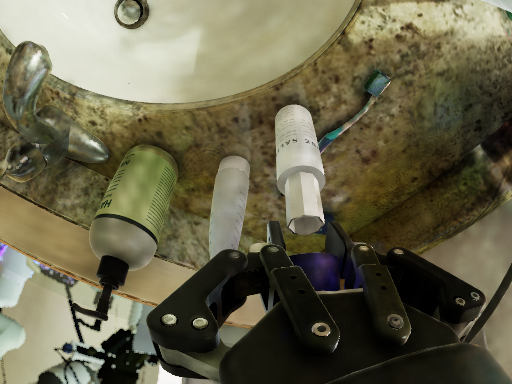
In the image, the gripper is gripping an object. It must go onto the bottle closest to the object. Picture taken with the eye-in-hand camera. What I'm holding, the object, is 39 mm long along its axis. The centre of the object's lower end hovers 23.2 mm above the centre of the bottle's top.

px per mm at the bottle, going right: 1.6
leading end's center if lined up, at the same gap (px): (308, 258)
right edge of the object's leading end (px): (338, 259)
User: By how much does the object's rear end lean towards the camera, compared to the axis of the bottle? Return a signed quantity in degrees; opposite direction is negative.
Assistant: -10
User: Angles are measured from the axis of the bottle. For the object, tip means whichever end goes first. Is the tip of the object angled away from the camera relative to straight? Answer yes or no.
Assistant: no
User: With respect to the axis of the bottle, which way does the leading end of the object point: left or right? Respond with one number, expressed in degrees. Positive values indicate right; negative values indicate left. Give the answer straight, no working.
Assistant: 1
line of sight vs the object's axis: 74 degrees
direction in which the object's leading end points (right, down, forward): [0.02, -0.85, 0.52]
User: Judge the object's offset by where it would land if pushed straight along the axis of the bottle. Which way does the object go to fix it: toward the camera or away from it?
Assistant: Toward the camera, 4 mm.
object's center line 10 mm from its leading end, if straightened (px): (309, 277)
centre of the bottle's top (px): (305, 225)
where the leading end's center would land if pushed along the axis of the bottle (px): (305, 228)
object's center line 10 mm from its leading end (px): (309, 277)
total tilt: 10 degrees
